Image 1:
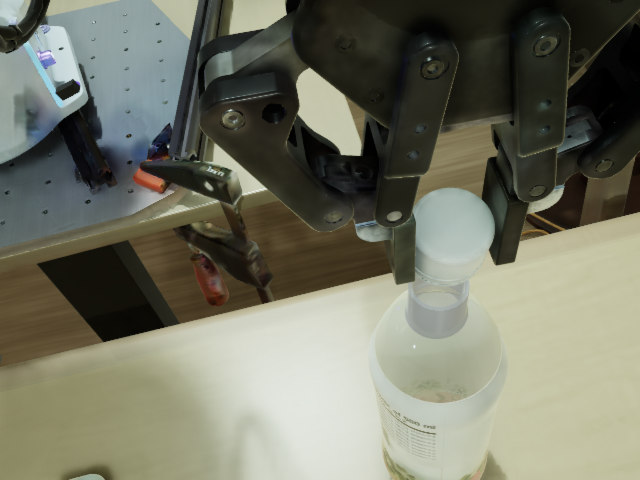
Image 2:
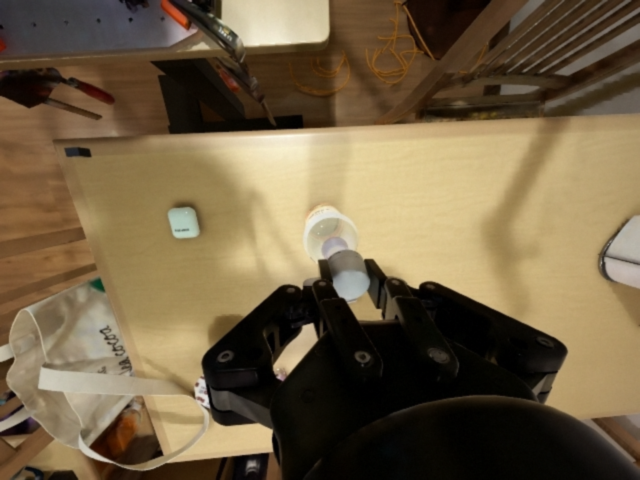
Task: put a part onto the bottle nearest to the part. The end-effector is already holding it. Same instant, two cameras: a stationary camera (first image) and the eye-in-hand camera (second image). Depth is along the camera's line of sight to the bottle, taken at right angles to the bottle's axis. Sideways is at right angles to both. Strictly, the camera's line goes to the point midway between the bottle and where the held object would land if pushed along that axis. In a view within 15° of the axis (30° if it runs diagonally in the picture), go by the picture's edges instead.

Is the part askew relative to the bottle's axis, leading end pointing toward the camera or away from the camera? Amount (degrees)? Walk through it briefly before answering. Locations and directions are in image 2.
If it were straight, the part would be seen about 24° from end-on
It's seen about 39° from end-on
Its back end leans 39 - 24 = 15° away from the camera, so its leading end points toward the camera
=> Toward, 15°
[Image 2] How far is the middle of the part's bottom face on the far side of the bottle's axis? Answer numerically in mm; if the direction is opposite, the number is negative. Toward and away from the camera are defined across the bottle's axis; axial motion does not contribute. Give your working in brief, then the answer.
Image 2: leading end at [344, 265], bottle at [338, 257]
Image 1: leading end at [443, 247], bottle at [438, 284]
Let g be the gap along the axis, d the offset away from image 2's camera, and s the offset to the right in image 2
s ≈ 2.2 mm
In image 2 it looks 7.6 mm out along the axis: 0.37 g + 0.93 d - 0.01 s = 7.6
In image 1 it looks 13.9 mm out along the axis: 0.56 g - 0.64 d + 0.53 s = 13.9
Solving: g = 22.1 mm, d = -0.6 mm
=> -0.6
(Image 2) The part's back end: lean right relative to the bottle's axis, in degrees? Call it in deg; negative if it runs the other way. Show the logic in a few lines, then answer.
Leading end at [344, 265]
20 mm back along its center line: [348, 281]
If it were straight, that would be at [349, 275]
The difference has a component of 2.8 px left
At about 1.38 px/mm, that's 2.8 / 1.38 = 2.0 mm
Its back end leans asin(2.0 / 20) = 6° that way, so its leading end points right
=> -6
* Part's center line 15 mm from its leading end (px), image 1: [447, 232]
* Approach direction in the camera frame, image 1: [0.14, 0.62, 0.78]
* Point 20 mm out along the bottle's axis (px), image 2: [341, 265]
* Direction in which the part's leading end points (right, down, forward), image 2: [-0.06, -0.51, 0.86]
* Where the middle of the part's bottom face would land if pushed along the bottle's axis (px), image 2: [340, 256]
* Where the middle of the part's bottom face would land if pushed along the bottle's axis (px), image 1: [442, 280]
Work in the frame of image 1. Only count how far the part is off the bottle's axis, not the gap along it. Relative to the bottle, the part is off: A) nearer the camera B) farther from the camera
B
